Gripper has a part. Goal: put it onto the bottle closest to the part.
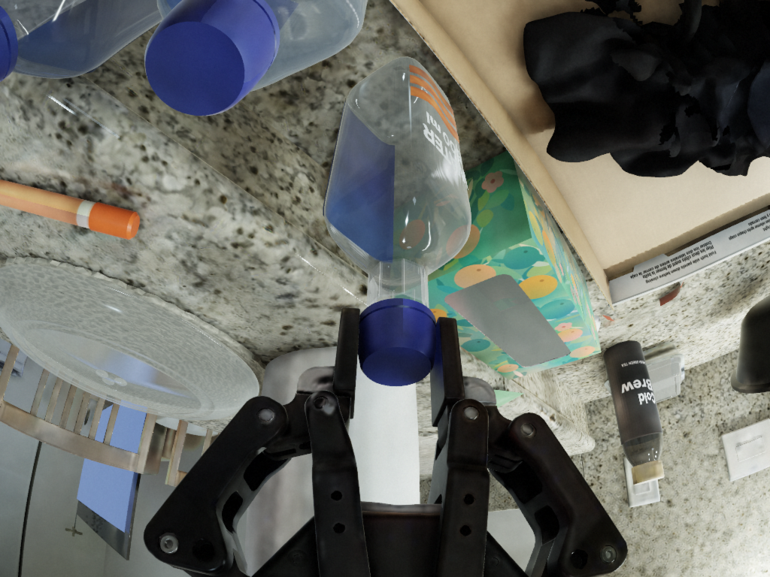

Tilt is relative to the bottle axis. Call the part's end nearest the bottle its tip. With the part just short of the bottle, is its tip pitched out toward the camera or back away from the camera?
Back away from the camera

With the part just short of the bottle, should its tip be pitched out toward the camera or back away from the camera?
Out toward the camera
